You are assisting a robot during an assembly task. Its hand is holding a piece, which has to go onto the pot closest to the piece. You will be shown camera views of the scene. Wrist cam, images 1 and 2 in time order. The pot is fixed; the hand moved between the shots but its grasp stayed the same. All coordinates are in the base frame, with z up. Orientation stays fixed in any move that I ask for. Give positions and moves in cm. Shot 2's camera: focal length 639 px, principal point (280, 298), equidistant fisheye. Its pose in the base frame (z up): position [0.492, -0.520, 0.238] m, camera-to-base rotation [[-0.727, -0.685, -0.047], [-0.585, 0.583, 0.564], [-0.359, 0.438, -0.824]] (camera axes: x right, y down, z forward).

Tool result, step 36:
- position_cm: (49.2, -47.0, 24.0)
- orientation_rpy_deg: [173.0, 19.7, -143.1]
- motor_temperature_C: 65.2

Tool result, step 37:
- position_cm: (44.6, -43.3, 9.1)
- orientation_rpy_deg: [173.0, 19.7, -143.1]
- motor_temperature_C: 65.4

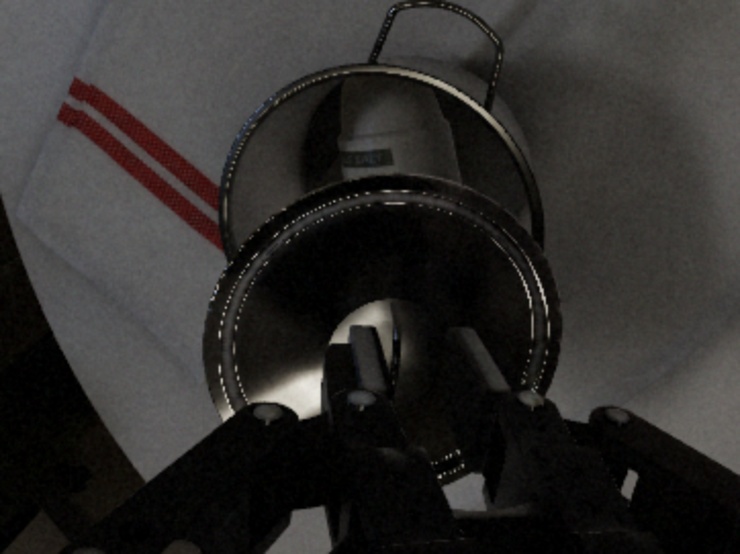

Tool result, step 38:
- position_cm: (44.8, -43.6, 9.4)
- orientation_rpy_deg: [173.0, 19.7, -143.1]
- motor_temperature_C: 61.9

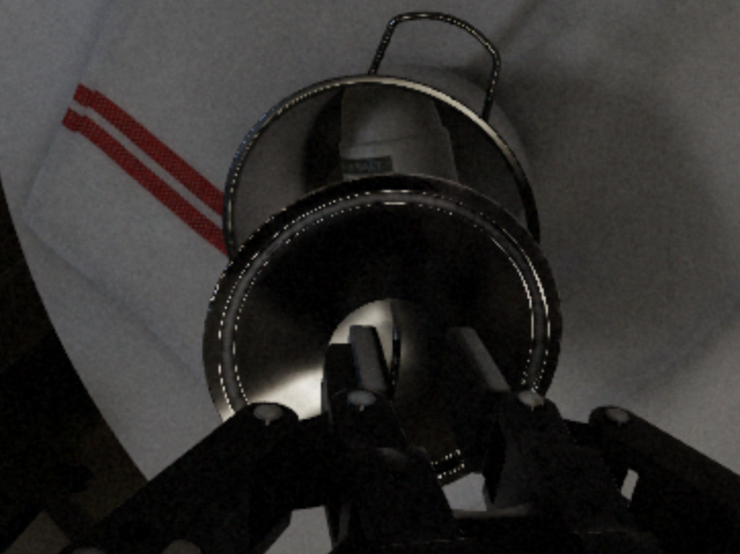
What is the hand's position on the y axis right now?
-43.6
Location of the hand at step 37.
(44.6, -43.3, 9.1)
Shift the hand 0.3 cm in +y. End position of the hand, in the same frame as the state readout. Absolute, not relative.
(44.8, -43.3, 9.4)
